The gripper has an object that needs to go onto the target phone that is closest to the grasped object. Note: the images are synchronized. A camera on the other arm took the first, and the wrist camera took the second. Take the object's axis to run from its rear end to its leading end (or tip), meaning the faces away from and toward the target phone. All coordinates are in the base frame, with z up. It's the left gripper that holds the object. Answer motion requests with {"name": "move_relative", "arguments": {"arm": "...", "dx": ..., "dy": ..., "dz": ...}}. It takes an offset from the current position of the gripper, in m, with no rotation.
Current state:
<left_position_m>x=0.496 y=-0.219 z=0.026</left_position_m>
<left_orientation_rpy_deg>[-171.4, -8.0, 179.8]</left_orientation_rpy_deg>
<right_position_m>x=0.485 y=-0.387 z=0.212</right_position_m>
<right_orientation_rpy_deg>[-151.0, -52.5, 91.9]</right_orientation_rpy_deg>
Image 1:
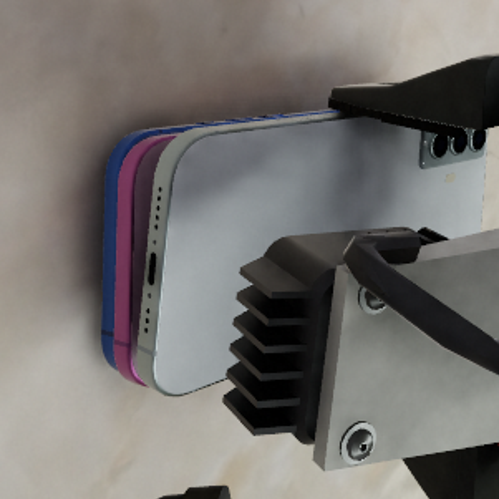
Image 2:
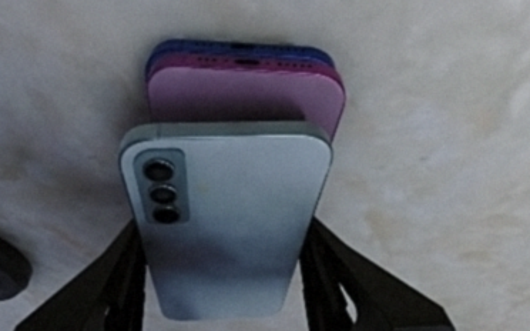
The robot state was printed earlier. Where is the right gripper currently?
x=0.485 y=-0.387 z=0.212
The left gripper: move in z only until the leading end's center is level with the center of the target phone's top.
{"name": "move_relative", "arguments": {"arm": "left", "dx": 0.000, "dy": 0.000, "dz": -0.017}}
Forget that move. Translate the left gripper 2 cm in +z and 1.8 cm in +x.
{"name": "move_relative", "arguments": {"arm": "left", "dx": 0.018, "dy": 0.000, "dz": 0.020}}
